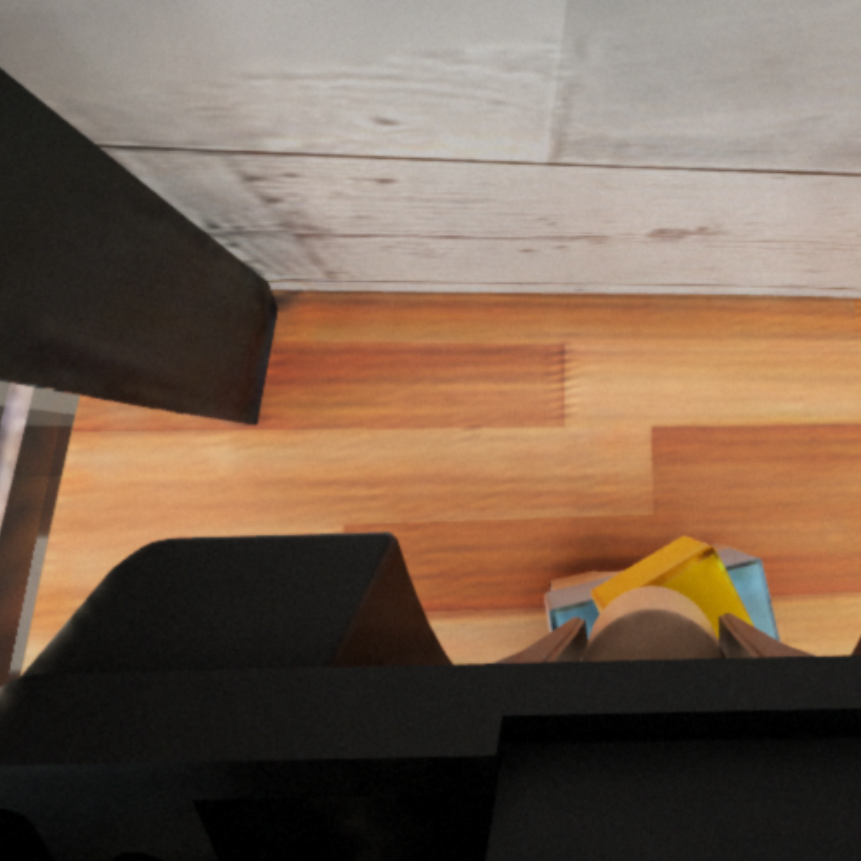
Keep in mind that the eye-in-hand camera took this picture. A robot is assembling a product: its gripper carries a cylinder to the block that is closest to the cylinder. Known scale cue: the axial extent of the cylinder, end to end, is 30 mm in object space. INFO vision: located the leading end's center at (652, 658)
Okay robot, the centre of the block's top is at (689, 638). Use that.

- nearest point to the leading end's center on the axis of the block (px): (695, 644)
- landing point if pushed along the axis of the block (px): (648, 653)
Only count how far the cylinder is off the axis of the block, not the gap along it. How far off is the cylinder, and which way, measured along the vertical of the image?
3 mm toward the bottom
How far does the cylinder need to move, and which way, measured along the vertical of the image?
3 mm toward the top
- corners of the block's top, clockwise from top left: (602, 611), (714, 544), (775, 665), (663, 741)
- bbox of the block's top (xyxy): [602, 544, 775, 741]
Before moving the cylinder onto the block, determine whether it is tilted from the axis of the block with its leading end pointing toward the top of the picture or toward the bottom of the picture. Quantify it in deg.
1 degree down
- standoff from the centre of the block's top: 5 mm
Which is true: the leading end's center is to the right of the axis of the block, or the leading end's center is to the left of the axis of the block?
left
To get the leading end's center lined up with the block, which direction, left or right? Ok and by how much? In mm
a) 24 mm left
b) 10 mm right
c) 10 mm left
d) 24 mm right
b
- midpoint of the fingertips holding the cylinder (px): (647, 634)
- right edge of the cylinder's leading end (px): (720, 659)
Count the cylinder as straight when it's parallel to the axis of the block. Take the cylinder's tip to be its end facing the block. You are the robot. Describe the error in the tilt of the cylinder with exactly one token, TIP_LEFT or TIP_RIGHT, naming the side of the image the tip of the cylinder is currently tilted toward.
TIP_RIGHT
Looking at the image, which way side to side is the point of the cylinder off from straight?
Right
